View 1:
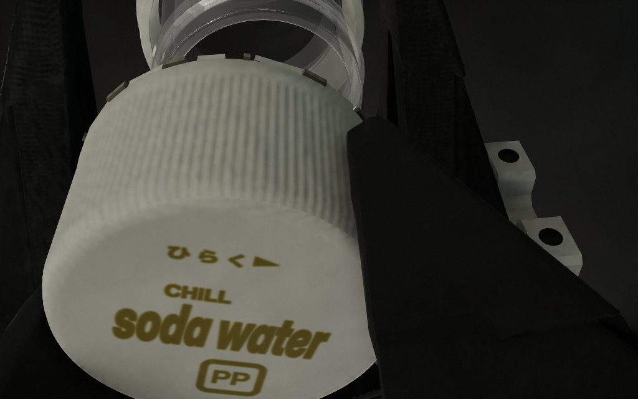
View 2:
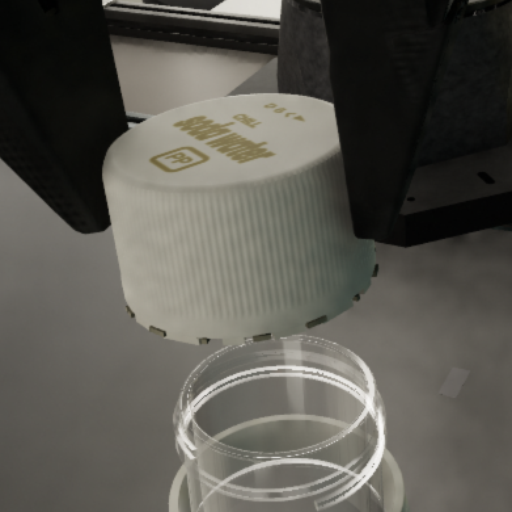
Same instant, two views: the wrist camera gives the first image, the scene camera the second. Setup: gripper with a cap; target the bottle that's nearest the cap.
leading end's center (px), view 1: [235, 182]
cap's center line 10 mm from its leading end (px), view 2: [239, 202]
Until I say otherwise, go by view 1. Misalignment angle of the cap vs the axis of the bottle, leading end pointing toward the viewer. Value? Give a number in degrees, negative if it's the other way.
-1
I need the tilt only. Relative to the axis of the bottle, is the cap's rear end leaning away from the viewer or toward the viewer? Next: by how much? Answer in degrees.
toward, 1 deg
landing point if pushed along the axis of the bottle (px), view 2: [260, 377]
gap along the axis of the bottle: 14.7 mm
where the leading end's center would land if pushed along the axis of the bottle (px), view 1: [230, 100]
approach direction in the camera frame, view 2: [0.07, 0.89, 0.44]
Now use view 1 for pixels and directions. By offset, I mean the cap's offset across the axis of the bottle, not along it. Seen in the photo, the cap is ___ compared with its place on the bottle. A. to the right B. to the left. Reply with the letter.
B
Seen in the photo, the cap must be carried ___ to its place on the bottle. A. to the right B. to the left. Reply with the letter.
A
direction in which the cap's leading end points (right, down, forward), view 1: [-0.04, -0.67, 0.74]
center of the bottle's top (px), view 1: [262, 103]
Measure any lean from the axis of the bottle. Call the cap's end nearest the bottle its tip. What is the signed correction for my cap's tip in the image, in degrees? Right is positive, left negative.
-5°
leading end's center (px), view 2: [250, 277]
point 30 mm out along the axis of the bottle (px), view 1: [285, 300]
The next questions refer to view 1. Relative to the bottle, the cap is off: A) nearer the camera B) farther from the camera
A
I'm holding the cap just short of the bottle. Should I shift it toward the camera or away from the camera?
I should shift it away from the camera.
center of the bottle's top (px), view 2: [277, 391]
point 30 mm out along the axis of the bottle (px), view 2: [257, 175]
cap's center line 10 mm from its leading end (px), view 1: [229, 254]
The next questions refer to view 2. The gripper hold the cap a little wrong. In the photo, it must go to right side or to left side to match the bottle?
Right side
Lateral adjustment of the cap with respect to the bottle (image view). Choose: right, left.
Right
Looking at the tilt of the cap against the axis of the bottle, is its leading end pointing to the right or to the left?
right
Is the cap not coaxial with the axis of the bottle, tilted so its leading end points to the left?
no
